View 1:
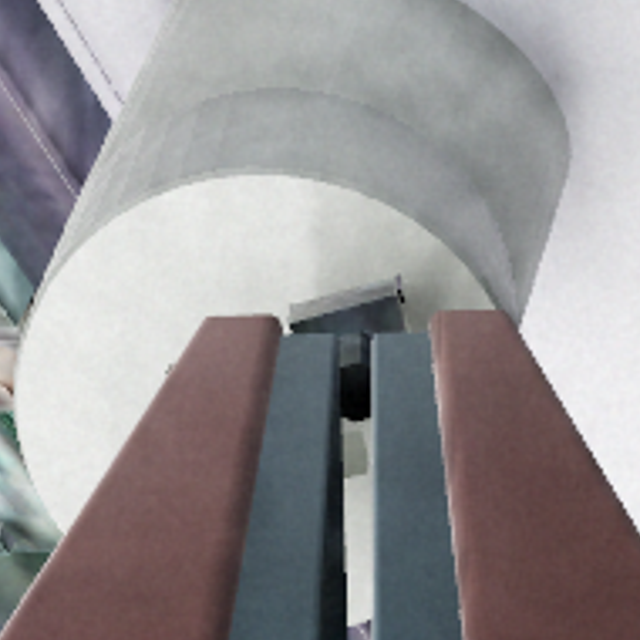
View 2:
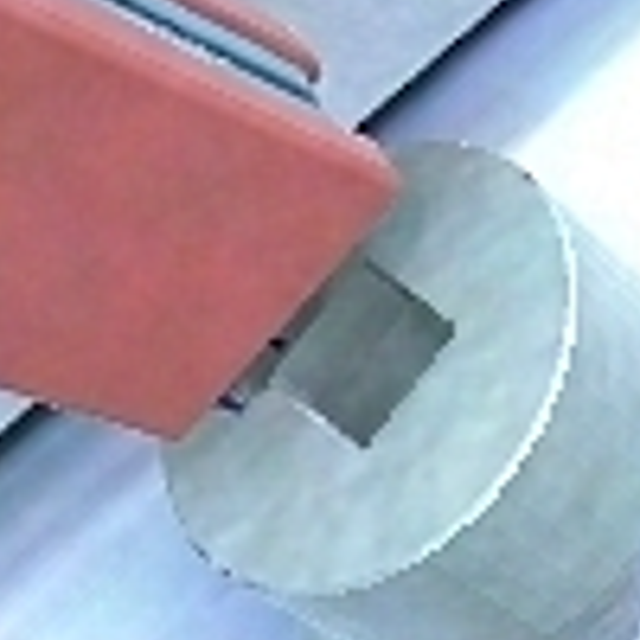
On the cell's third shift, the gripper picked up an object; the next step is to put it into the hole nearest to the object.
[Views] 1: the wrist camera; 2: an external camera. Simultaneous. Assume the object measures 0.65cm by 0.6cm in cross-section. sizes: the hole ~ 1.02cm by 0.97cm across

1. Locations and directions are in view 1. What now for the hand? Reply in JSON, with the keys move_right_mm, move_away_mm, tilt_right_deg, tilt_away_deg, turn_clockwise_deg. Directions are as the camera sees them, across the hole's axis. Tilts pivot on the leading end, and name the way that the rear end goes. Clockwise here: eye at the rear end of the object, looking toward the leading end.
{"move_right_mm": -4.5, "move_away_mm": 6.9, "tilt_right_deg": 0, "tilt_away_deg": 6, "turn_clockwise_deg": 1}
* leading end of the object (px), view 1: (357, 333)
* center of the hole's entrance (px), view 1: (269, 419)
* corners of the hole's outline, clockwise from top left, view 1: (162, 365), (331, 326), (373, 472), (210, 508)
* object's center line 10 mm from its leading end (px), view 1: (356, 388)
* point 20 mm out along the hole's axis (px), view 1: (245, 589)
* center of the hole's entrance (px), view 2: (362, 354)
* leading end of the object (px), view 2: (237, 356)
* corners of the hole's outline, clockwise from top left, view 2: (365, 256), (458, 328), (358, 457), (267, 379)
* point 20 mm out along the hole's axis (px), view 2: (177, 221)
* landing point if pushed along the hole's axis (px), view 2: (253, 367)
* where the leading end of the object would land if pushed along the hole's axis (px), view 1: (358, 320)
